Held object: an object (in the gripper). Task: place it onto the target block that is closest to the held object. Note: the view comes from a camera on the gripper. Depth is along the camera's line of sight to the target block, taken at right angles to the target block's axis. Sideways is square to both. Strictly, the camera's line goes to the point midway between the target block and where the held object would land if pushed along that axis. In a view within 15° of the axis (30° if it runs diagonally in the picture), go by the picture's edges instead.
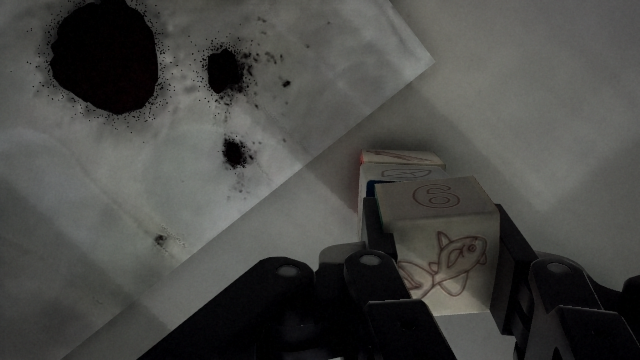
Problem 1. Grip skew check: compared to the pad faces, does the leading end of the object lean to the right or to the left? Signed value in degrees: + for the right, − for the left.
0
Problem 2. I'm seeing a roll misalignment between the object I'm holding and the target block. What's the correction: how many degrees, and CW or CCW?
8° CW
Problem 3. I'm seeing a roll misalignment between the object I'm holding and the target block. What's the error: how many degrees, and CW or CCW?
8° CCW
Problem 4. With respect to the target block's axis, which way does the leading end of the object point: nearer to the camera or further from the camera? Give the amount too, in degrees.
nearer, 6°
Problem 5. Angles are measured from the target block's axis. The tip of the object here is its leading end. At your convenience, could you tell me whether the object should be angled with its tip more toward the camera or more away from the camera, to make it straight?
Away
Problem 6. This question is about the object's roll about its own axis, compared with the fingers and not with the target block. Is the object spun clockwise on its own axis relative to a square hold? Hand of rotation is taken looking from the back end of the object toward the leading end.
no
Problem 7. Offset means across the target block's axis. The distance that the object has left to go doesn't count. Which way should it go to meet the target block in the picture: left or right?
Left
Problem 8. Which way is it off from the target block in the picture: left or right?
Right
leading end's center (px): (424, 223)
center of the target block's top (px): (410, 227)
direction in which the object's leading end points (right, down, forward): [0.01, -0.33, 0.94]
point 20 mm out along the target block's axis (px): (420, 248)
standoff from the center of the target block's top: 1.8 mm
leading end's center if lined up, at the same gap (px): (411, 228)
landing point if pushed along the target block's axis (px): (423, 221)
